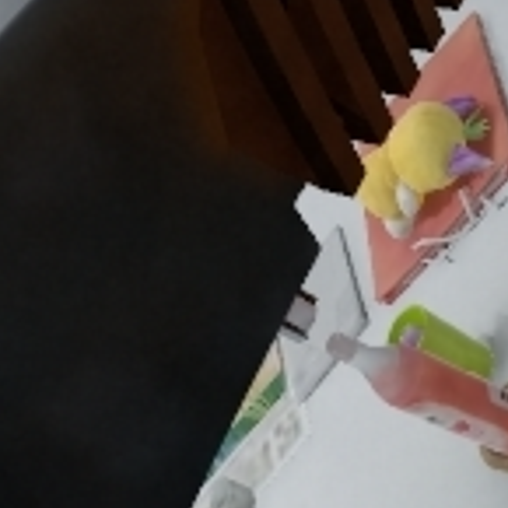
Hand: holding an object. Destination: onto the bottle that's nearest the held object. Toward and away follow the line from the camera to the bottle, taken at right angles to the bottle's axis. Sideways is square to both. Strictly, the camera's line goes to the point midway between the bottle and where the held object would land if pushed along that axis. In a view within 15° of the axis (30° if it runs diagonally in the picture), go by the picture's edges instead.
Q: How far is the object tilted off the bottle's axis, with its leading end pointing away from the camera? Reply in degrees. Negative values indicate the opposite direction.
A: +2.3

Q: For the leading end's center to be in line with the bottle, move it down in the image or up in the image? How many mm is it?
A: Hard to tell from this view: somewhere between 5.0 mm up and 9.0 mm down. A closer look or another angle would help.

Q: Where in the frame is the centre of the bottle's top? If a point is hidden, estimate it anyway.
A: (332, 342)

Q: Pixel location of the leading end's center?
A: (306, 319)

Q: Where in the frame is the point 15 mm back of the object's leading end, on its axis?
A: (292, 311)

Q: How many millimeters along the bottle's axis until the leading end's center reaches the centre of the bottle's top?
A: Hard to tell from this far: about 14 to 113 mm. A closer look would help.

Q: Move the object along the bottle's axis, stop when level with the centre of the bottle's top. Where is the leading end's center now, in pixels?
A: (336, 335)
